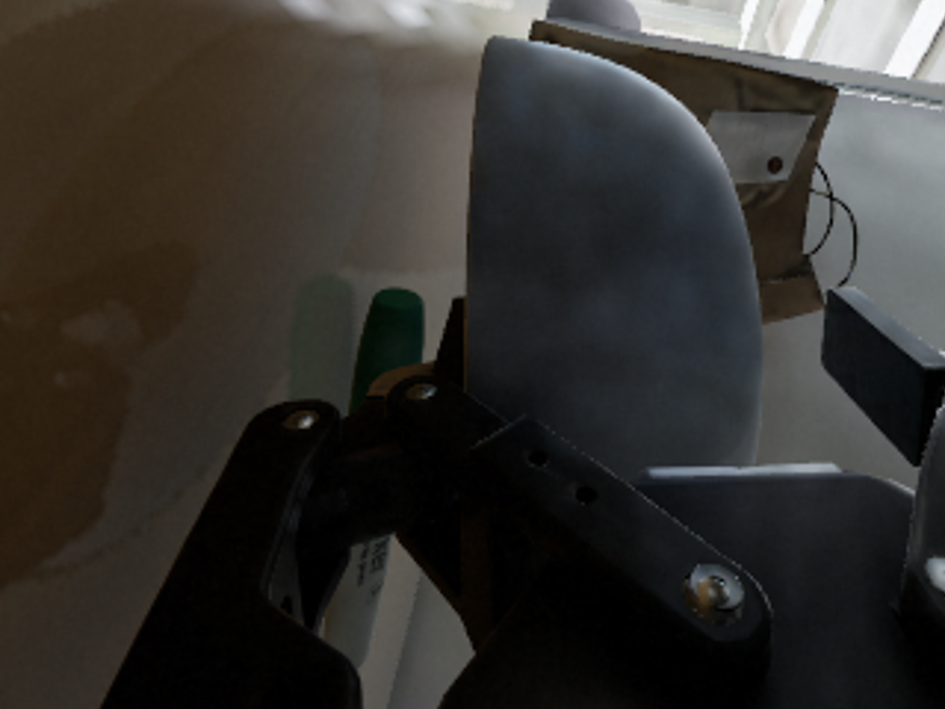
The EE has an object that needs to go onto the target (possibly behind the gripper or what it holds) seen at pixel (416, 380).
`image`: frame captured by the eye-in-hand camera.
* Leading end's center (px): [496, 312]
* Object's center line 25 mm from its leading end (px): [573, 311]
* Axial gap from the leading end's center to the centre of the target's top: 20 mm
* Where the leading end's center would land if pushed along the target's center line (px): [434, 301]
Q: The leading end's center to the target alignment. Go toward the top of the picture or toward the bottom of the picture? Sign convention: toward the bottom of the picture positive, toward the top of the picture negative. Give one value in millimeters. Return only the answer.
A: 24
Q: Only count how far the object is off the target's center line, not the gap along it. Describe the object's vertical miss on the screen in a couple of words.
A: Too far up
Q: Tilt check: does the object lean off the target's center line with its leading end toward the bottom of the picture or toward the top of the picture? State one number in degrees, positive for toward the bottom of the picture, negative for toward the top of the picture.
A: 10.7
